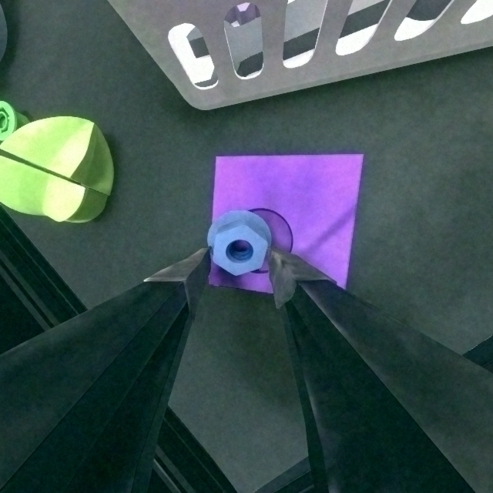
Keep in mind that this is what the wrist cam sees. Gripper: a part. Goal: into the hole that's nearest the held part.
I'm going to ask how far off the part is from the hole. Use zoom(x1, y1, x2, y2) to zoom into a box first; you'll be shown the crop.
zoom(150, 140, 340, 330)
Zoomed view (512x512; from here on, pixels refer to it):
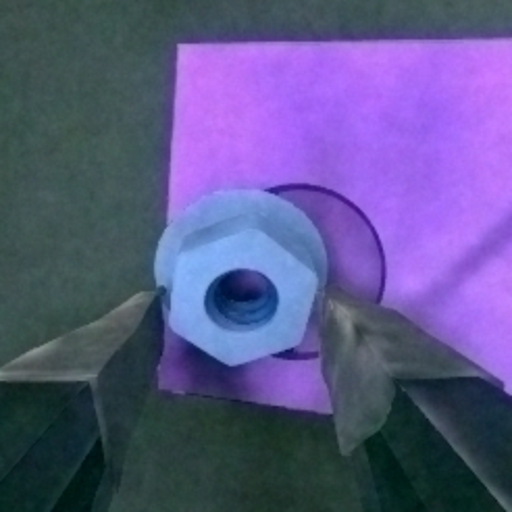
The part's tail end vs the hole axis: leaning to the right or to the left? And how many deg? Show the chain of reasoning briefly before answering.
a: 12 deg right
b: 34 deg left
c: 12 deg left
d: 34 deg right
Leading end at [242, 273]
10 mm back along its center line: [242, 296]
If it were straight, that would be at [229, 274]
The difference has a component of 11.2 px to the right
At about 5.55 px/mm, that's 11.2 / 5.55 = 2.0 mm
Its tail end leans asin(2.0 / 10) = 12° that way, so its leading end points to the left
=> a
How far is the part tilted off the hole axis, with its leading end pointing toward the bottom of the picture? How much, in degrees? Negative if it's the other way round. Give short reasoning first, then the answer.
Leading end at [242, 273]
10 mm back along its center line: [242, 296]
If it were straight, that would be at [229, 274]
The difference has a component of 22.7 px toward the bottom of the picture
At about 5.69 px/mm, that's 22.7 / 5.69 = 4.0 mm
Its tail end leans asin(4.0 / 10) = 24° that way, so its leading end points toward the top of the picture
=> -24
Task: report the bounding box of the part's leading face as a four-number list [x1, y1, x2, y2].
[156, 187, 325, 343]
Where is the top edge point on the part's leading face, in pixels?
[241, 187]
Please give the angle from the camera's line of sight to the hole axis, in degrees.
5
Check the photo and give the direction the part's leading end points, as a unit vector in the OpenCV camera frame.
[-0.04, -0.45, 0.89]
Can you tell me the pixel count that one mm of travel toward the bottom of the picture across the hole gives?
4.6
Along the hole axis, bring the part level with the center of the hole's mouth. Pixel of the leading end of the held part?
[251, 272]
